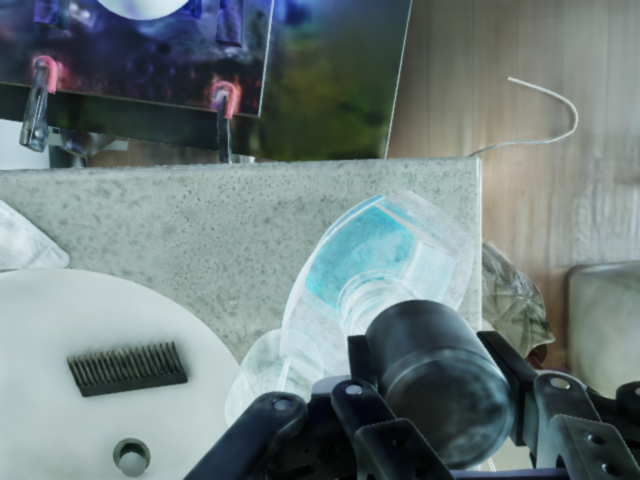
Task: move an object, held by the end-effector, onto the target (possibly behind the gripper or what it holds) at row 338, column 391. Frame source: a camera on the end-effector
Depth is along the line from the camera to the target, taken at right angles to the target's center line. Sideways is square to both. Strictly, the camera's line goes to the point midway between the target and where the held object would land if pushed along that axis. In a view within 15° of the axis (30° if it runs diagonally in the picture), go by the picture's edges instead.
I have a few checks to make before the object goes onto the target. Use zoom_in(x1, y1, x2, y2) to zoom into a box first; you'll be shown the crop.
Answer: zoom_in(310, 230, 560, 480)
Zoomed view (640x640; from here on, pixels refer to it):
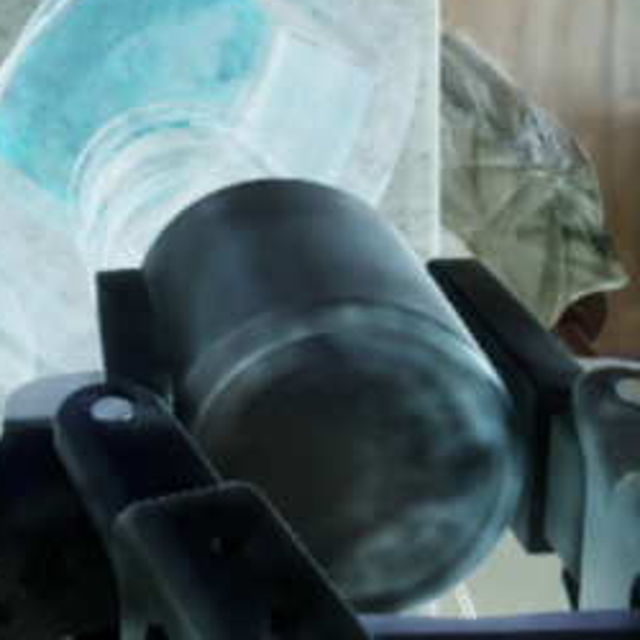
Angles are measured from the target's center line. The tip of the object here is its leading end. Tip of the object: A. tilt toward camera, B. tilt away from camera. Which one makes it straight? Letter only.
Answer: B
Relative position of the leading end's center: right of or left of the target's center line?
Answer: Right
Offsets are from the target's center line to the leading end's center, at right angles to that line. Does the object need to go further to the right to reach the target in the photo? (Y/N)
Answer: N
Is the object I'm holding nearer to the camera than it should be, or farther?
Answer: It's farther than it should be.
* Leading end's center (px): (276, 310)
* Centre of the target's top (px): (209, 278)
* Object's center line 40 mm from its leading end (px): (343, 462)
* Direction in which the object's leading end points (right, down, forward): [0.03, -0.19, 0.98]
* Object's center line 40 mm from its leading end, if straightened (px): (341, 430)
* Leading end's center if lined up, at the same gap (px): (215, 292)
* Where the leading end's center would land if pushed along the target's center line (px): (268, 296)
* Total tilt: 6°
